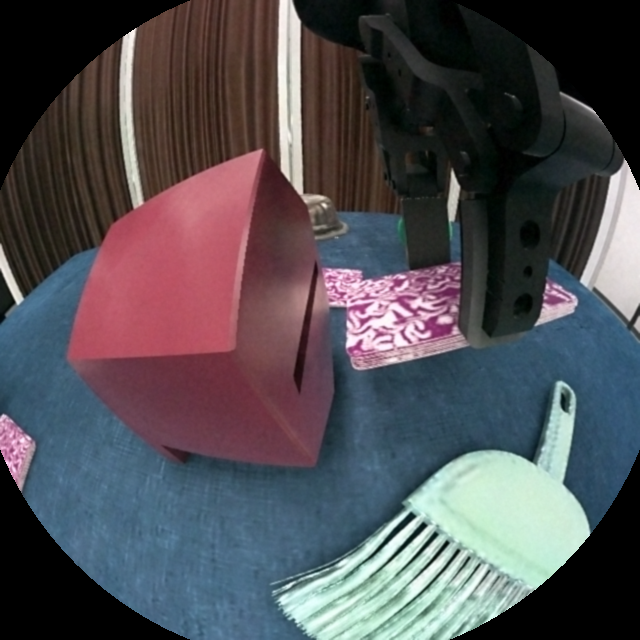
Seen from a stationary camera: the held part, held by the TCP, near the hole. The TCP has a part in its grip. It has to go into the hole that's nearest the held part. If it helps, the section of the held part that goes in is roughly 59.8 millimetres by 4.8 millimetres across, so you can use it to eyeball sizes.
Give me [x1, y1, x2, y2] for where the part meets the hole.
[230, 220, 510, 500]
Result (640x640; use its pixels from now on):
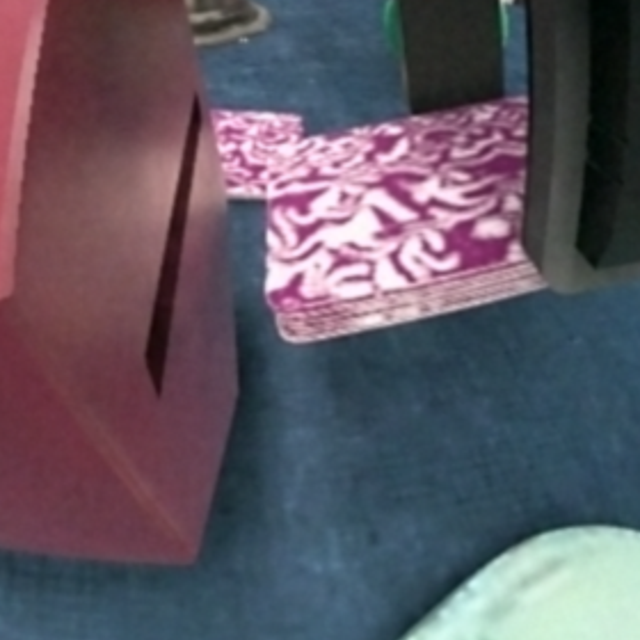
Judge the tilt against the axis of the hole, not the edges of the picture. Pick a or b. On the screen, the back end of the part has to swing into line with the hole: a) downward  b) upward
a
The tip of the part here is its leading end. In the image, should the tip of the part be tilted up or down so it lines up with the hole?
up
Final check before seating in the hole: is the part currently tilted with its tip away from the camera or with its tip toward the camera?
It is tilted with its tip 2° away from the camera.
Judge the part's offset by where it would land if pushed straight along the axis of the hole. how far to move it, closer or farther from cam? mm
closer, 19 mm
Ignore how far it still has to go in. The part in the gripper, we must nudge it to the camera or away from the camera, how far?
To the camera, 19 mm.
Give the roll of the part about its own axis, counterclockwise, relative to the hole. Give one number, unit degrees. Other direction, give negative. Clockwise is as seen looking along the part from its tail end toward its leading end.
-10
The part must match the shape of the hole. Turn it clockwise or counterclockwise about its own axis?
counterclockwise
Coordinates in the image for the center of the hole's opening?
(182, 198)
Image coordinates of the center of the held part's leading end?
(267, 219)
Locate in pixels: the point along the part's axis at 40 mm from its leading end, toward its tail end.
(492, 172)
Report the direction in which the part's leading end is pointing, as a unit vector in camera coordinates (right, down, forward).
[-0.95, 0.20, 0.22]
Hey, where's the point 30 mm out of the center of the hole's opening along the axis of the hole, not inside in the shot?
(400, 171)
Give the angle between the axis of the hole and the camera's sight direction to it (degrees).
78°
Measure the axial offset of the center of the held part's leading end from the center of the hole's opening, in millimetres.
10 mm
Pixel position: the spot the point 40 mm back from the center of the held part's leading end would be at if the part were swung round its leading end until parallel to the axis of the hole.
(493, 192)
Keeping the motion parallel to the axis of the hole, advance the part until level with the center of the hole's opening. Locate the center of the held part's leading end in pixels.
(209, 226)
